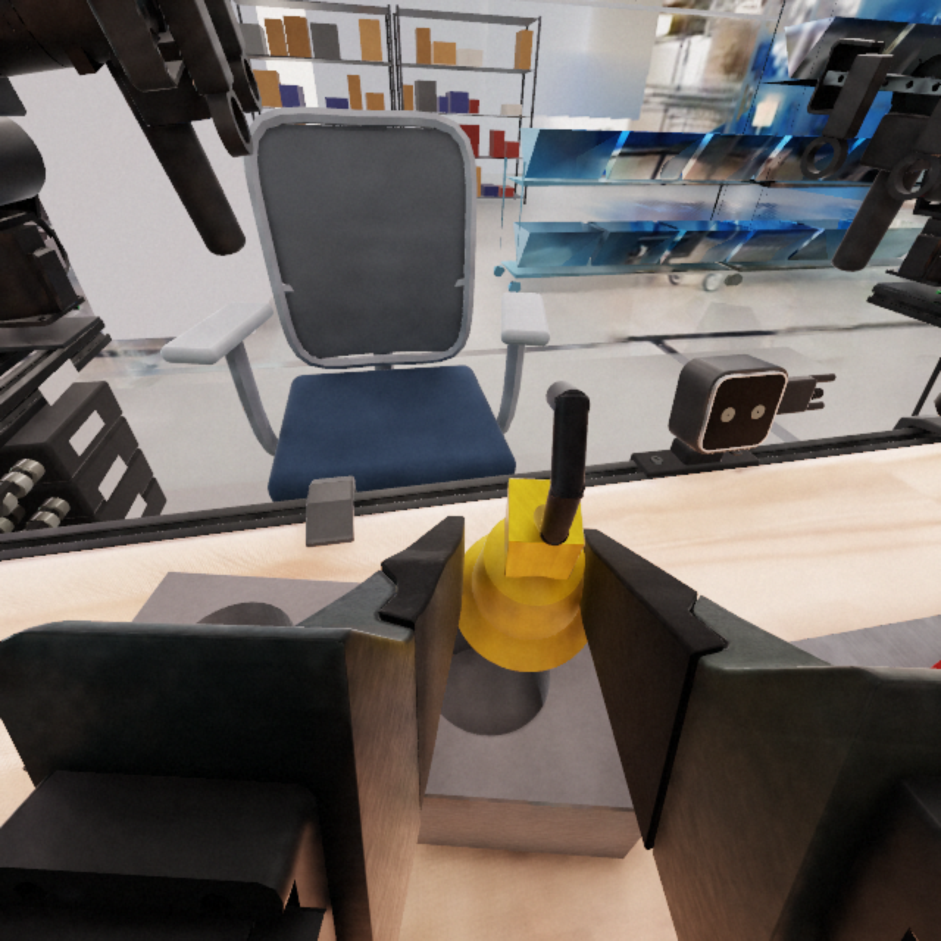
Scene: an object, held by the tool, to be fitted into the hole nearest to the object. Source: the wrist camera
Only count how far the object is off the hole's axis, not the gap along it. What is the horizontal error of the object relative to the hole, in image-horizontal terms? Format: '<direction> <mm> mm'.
right 7.3 mm

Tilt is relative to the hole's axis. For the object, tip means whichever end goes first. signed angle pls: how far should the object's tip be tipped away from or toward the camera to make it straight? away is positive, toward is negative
-20°
